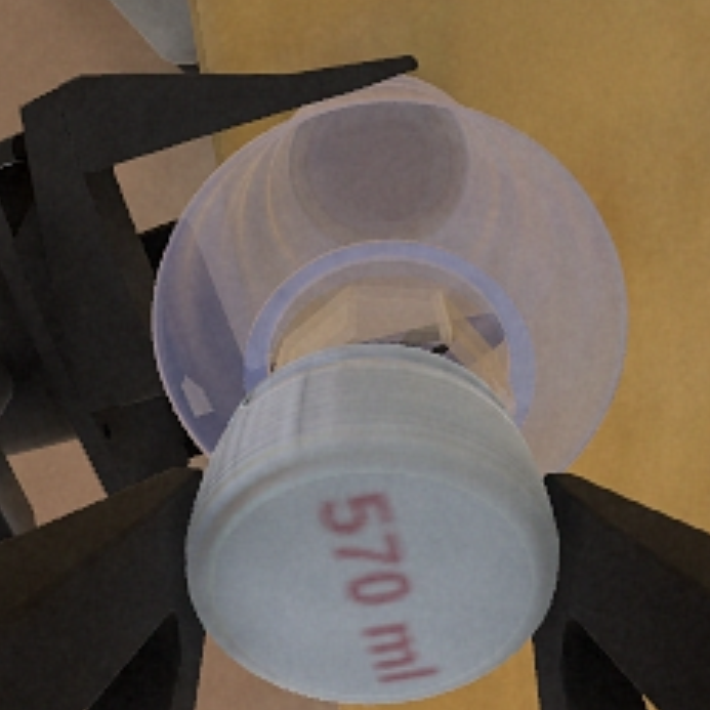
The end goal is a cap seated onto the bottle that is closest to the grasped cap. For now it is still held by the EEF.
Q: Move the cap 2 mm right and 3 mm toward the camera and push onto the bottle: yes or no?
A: No. Tilt the cap's tail end 5.2 degrees toward the camera, pivoting on its leading end. Then make that move, and guide it straight on.
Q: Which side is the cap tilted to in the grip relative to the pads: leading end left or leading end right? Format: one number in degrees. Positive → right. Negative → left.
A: -0.4
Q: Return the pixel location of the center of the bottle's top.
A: [389, 443]
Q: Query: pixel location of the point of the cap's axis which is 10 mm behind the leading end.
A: [371, 537]
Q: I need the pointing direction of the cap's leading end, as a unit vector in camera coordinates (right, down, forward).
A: [0.02, -0.29, 0.96]
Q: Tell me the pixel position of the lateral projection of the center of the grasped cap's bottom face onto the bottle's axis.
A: [389, 452]
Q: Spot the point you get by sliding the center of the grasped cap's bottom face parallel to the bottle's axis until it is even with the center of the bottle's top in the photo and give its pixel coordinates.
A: [371, 467]
